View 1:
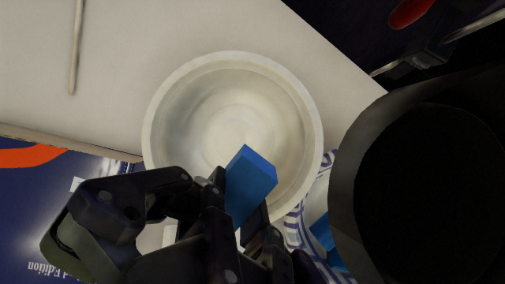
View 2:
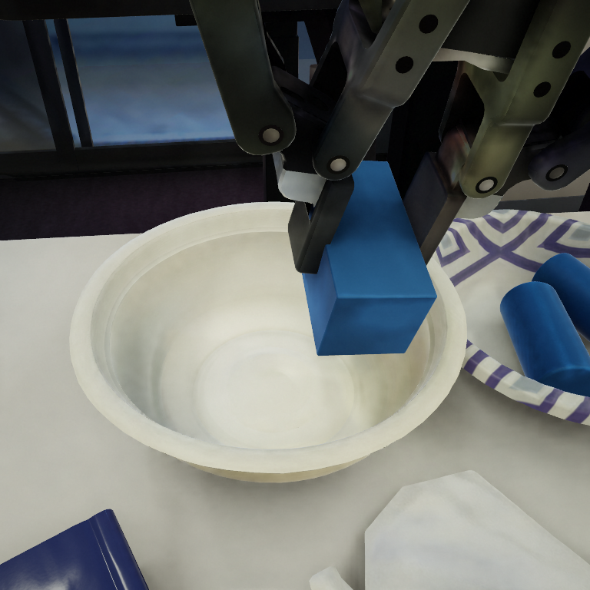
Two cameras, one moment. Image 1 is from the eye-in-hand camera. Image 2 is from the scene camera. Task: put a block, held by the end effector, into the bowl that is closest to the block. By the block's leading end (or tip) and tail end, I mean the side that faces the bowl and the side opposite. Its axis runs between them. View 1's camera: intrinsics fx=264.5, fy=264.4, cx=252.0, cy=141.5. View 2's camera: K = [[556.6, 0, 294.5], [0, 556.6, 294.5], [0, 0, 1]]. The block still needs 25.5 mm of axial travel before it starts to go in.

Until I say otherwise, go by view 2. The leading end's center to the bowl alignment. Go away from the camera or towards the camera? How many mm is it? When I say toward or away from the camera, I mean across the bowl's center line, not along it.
away, 18 mm

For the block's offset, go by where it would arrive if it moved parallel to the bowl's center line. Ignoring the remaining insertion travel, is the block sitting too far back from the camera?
No.

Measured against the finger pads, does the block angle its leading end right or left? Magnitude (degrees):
right, 5°

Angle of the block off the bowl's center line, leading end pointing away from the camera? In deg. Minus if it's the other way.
10

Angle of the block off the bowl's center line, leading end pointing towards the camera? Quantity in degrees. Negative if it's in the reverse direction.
-10

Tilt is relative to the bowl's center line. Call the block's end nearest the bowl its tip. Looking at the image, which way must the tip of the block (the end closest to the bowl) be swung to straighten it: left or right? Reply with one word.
right

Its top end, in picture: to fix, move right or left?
left

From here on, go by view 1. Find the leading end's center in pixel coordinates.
[235, 184]

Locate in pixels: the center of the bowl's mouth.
[232, 141]

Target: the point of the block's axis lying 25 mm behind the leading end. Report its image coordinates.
[232, 199]

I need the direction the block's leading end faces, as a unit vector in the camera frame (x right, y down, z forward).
[0.03, -0.25, 0.97]

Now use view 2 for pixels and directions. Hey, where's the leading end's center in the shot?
[344, 282]

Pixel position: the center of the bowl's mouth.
[270, 301]

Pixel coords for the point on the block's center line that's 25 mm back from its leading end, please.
[361, 231]

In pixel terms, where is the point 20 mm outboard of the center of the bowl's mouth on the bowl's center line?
[270, 261]

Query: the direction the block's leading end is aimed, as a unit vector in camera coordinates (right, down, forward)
[-0.16, 0.62, 0.77]

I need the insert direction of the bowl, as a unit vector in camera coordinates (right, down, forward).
[-0.02, 0.76, 0.65]

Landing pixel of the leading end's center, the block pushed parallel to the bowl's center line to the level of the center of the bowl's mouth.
[338, 335]

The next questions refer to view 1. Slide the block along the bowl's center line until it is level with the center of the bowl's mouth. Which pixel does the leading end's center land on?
[237, 179]

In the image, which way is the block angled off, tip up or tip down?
Tip up
